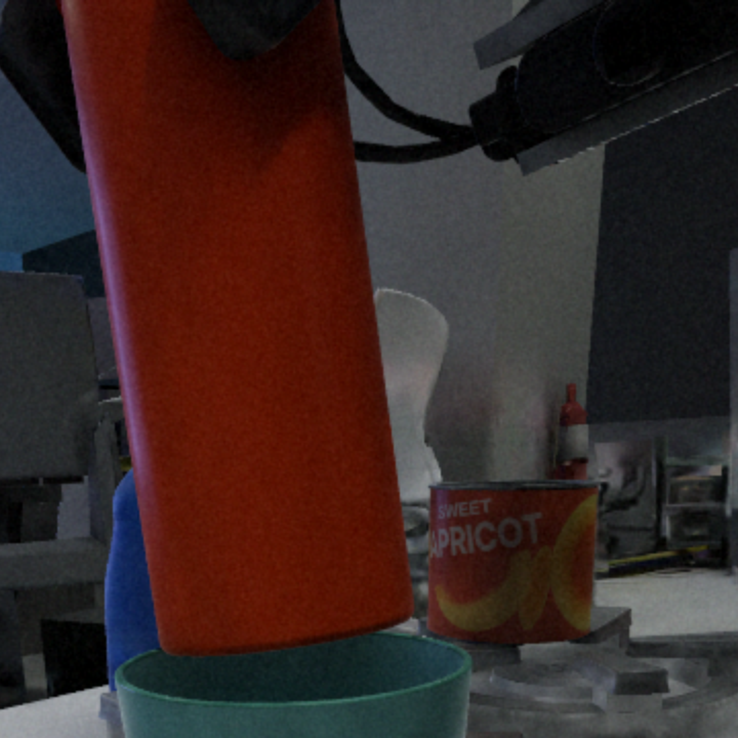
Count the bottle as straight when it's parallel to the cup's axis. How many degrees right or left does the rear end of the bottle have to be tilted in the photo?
6° right.
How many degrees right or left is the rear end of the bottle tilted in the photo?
6° left.
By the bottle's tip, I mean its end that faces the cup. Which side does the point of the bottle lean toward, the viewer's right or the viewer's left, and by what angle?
The viewer's right, 6°
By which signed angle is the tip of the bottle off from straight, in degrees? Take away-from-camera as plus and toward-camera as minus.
-4°
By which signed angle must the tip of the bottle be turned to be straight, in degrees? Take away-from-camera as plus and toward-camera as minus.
+4°
